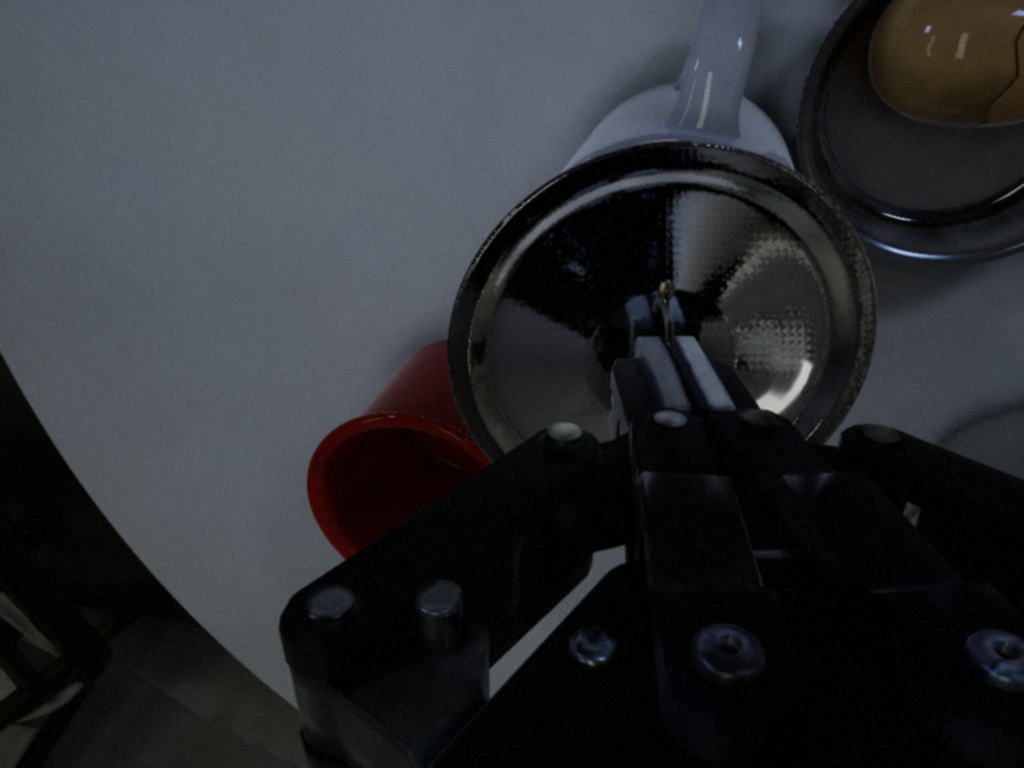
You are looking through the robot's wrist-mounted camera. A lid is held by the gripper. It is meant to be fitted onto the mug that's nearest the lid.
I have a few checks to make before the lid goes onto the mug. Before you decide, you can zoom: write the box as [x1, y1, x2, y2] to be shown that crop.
[390, 50, 950, 610]
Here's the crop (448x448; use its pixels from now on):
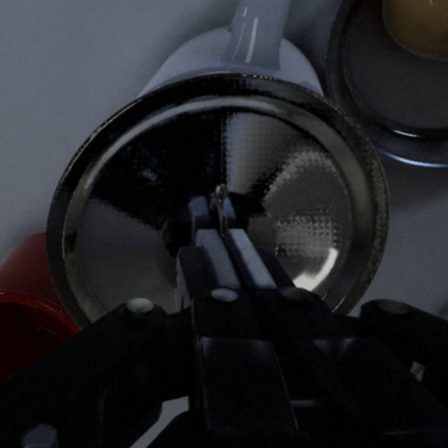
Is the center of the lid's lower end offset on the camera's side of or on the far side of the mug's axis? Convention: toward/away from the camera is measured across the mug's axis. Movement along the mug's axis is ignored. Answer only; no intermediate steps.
far side
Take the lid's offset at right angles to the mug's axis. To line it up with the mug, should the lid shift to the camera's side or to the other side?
the camera's side
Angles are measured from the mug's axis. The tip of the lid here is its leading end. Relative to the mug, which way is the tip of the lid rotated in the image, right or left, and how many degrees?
Left, 14 degrees
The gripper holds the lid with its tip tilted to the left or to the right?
The tip is tilted to the left.
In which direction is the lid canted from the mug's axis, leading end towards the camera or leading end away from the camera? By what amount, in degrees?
away, 1°
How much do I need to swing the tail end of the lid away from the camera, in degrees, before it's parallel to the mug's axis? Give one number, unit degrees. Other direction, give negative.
1
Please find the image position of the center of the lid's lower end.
[214, 242]
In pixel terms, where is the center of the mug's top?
[216, 193]
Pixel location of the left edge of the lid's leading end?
[73, 233]
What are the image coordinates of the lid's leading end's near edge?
[240, 99]
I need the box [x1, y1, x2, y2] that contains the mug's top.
[100, 68, 346, 295]
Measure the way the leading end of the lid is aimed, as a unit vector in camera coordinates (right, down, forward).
[0.01, -0.50, 0.87]
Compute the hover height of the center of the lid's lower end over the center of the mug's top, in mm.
28.5 mm
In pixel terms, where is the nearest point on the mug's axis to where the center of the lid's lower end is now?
[209, 229]
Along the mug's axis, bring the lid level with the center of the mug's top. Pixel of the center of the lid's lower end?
[220, 204]
